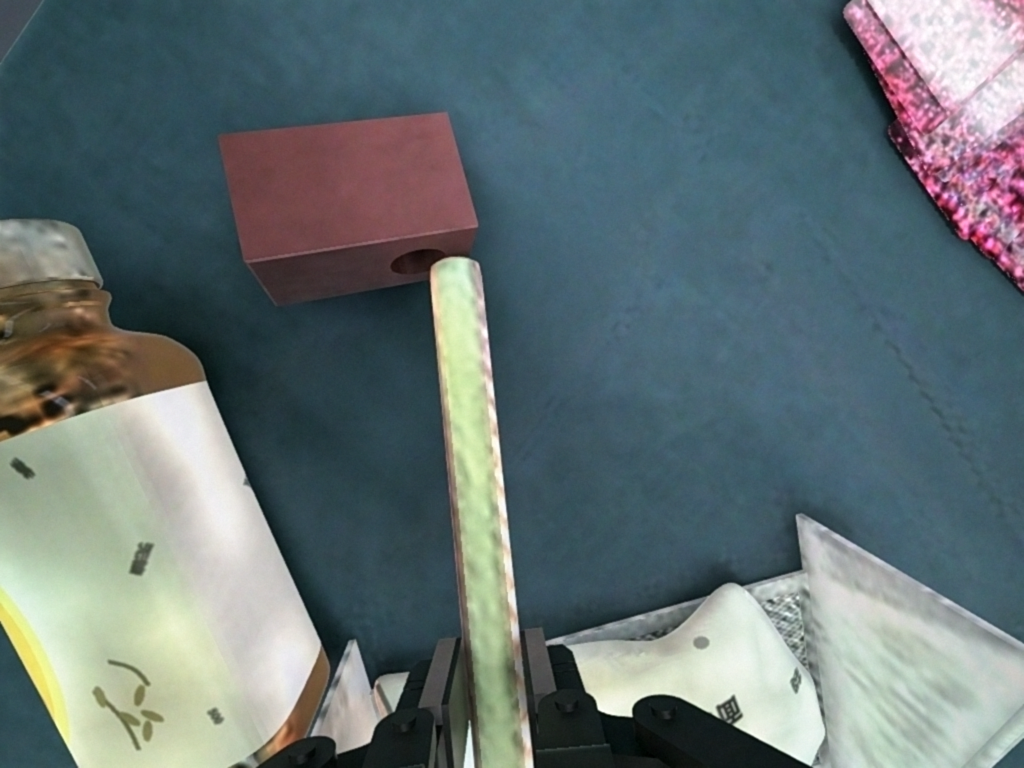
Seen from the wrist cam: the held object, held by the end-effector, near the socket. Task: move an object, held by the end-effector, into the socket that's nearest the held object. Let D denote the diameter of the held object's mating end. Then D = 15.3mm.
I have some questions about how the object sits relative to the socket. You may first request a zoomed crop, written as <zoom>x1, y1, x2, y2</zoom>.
<zoom>330, 200, 580, 450</zoom>
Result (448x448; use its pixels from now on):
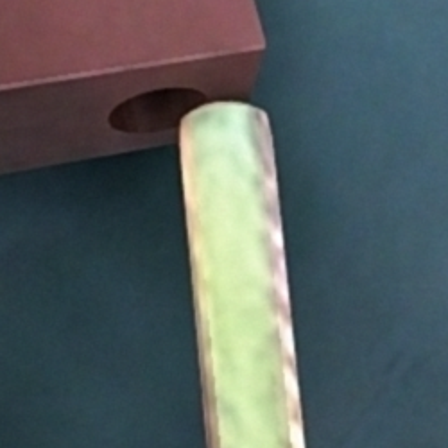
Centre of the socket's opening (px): (159, 111)
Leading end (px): (223, 113)
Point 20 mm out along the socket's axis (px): (187, 221)
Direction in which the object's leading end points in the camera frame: [-0.11, -0.99, 0.10]
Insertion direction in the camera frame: [-0.26, -0.96, 0.14]
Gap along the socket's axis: 0.38 cm
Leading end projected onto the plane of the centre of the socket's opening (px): (218, 93)
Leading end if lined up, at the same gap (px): (164, 131)
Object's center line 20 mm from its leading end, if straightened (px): (253, 225)

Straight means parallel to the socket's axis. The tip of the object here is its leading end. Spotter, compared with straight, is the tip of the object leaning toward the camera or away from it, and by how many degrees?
Toward the camera, 2°

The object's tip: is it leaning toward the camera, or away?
toward

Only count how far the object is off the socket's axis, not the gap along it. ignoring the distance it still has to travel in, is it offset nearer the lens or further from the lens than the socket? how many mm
nearer the lens, 1.8 mm

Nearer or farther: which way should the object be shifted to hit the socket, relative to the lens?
Farther
